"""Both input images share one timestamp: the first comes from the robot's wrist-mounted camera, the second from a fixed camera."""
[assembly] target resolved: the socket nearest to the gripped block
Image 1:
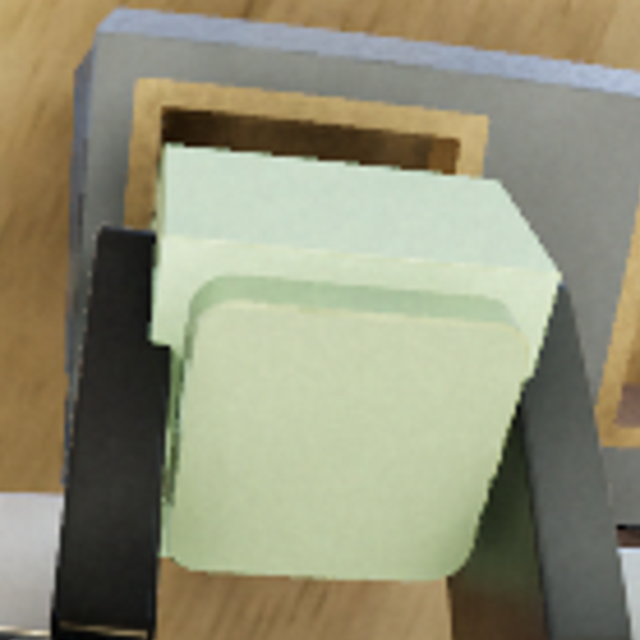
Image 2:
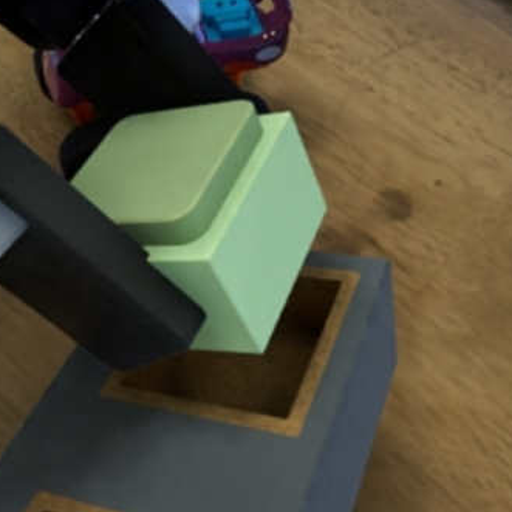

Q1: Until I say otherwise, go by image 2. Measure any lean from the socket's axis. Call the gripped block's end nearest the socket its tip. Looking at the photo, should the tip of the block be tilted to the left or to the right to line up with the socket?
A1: To the left.
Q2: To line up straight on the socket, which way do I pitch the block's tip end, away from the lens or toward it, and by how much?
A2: Away from the lens, 3°
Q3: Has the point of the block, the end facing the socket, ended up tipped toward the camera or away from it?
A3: Toward the camera
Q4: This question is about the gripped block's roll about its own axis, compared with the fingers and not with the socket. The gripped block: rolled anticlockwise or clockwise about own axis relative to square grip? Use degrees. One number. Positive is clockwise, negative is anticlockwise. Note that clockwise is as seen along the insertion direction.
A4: -1
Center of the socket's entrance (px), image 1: [294, 266]
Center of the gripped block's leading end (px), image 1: [308, 311]
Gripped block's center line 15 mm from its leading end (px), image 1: [328, 397]
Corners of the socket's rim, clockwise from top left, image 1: [161, 105], [461, 138], [415, 412], [134, 387]
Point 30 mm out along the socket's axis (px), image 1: [320, 371]
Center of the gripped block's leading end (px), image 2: [214, 274]
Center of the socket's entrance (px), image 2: [234, 331]
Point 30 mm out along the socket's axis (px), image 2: [191, 201]
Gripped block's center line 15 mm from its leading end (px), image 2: [175, 206]
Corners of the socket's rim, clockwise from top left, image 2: [193, 262], [342, 280], [287, 419], [118, 385]
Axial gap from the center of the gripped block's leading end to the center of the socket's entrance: 14.7 mm
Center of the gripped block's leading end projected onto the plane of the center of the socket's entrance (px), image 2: [233, 332]
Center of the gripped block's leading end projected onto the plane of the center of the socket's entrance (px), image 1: [297, 266]
